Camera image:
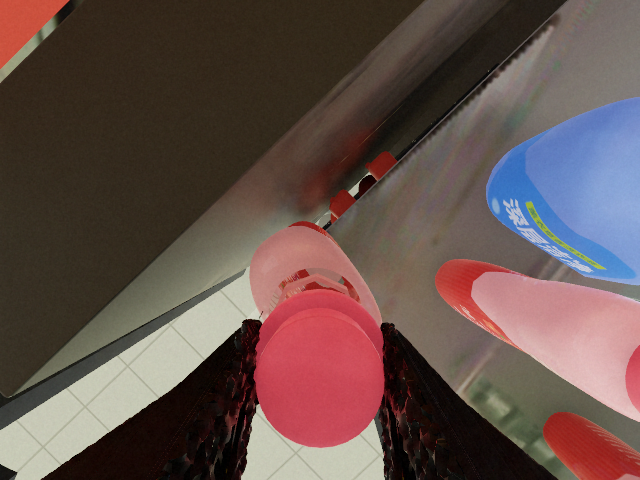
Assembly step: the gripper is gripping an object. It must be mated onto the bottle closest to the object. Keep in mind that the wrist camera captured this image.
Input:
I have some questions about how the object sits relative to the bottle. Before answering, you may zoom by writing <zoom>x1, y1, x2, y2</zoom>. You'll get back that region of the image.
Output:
<zoom>160, 220, 390, 450</zoom>
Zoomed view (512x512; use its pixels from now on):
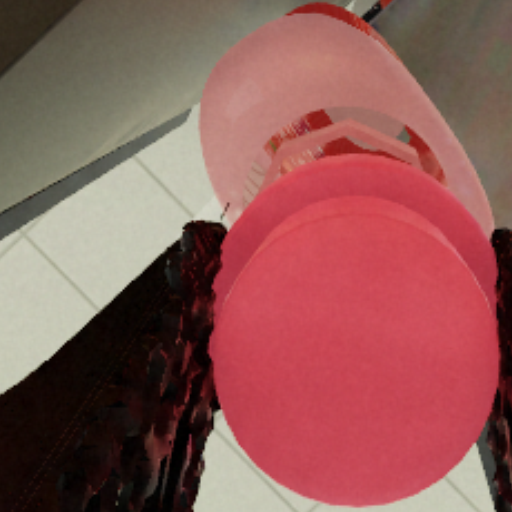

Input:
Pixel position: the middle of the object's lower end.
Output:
(356, 294)

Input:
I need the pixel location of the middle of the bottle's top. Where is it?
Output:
(344, 223)

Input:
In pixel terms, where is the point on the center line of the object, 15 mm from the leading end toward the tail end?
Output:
(356, 326)

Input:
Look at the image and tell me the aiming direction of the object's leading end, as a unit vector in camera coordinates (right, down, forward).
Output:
[0.00, 0.09, 1.00]

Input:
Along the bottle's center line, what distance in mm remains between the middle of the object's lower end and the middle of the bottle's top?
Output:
18 mm

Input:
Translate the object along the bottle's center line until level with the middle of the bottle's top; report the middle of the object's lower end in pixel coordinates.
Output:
(356, 251)

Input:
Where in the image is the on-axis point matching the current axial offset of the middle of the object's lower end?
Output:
(342, 262)

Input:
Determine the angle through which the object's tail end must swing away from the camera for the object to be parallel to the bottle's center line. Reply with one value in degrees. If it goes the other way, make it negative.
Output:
7

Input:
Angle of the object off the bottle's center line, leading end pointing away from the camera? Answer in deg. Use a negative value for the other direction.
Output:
7

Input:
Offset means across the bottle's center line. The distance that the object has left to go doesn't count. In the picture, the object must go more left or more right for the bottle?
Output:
More left

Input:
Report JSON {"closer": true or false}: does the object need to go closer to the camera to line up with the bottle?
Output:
{"closer": true}
